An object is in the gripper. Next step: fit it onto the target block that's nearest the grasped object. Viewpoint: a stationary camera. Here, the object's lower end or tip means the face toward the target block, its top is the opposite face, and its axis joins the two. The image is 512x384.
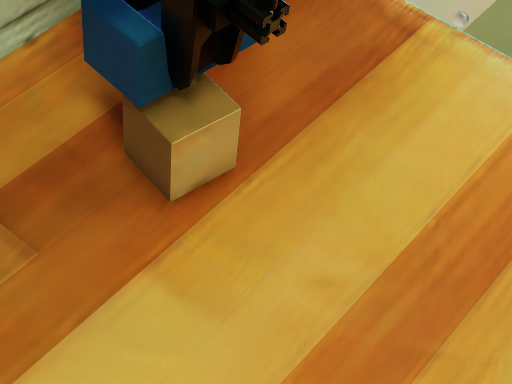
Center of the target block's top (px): (181, 99)
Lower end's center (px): (178, 48)
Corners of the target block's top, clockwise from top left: (120, 91), (191, 58), (243, 108), (170, 144)
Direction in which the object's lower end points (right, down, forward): [-0.10, 0.65, 0.76]
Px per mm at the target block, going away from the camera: 2.1
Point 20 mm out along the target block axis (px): (183, 55)
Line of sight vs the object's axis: 49°
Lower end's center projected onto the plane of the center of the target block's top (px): (177, 54)
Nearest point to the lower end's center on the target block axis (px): (181, 94)

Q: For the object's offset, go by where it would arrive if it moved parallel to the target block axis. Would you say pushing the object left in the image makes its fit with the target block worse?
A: Yes

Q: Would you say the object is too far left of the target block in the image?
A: Yes

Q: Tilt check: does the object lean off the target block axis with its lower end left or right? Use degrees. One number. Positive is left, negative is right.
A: 1

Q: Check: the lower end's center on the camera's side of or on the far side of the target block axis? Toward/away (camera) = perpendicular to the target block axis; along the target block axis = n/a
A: Far side

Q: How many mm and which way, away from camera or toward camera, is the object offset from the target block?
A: 22.4 mm away from the camera.

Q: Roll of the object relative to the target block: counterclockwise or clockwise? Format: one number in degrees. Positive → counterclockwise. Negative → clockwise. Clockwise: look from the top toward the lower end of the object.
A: 5

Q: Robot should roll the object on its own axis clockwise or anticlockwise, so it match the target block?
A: clockwise
